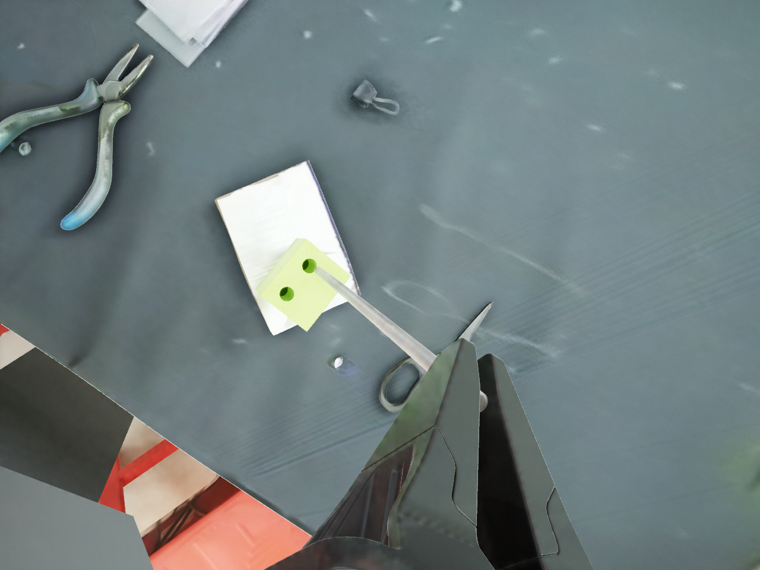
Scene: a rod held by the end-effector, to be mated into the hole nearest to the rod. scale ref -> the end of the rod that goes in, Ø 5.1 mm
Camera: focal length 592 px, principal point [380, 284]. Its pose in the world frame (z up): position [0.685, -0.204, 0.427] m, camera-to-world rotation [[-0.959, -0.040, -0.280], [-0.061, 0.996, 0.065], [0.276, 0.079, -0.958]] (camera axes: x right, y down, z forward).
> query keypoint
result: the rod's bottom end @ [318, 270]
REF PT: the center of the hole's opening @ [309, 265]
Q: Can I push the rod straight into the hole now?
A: No. Swing the rod's rear end 4° toward the top of the picture, pivoting on its leading end. Shift the rod 0.0033 m left and 0.0022 m toward the top of the picture. Then push it straight in.

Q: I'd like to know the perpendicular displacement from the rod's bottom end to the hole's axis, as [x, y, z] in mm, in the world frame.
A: [3.4, -1.9, 0.0]

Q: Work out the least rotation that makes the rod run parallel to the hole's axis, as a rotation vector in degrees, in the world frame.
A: [4, -1, 0]

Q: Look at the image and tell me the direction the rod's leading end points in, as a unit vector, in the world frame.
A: [-0.02, -0.07, -1.00]

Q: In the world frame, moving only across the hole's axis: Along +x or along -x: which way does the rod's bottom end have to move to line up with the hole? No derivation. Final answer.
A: +x

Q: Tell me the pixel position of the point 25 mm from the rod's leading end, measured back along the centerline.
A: [324, 276]

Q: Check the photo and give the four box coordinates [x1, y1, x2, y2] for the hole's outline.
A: [302, 258, 316, 273]

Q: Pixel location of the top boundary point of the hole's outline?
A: [309, 258]

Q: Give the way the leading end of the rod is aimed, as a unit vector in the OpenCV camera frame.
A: [-0.26, -0.15, 0.95]

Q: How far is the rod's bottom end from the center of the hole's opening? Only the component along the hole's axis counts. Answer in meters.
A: Can't tell exactly when looking along the axis: roughly 0.0000 to 0.0180 m. A look from the side would help.

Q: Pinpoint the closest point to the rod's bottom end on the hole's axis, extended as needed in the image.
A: [312, 266]

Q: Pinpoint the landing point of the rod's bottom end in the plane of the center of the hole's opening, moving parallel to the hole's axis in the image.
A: [314, 269]
